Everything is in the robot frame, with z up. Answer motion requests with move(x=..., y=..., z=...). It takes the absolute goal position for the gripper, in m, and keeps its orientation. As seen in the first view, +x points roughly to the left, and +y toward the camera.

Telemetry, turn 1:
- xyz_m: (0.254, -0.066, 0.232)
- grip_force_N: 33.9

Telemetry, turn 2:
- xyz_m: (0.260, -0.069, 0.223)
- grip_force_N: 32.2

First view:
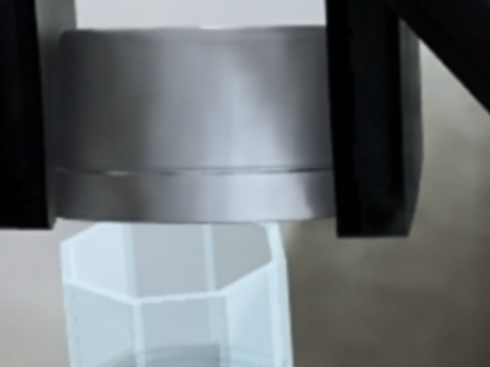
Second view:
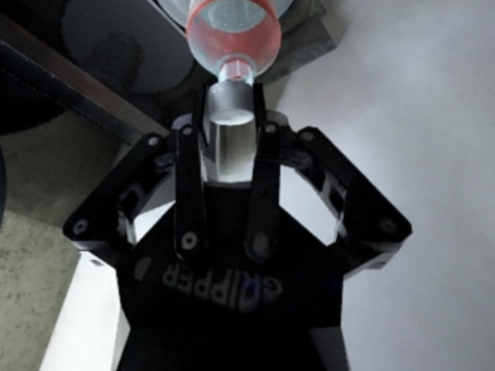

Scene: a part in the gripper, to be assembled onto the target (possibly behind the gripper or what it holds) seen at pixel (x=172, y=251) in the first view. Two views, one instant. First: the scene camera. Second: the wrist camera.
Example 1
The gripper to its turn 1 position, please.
move(x=0.254, y=-0.066, z=0.232)
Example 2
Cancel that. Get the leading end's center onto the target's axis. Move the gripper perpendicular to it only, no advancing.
move(x=0.263, y=-0.073, z=0.223)
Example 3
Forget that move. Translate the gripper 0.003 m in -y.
move(x=0.260, y=-0.072, z=0.223)
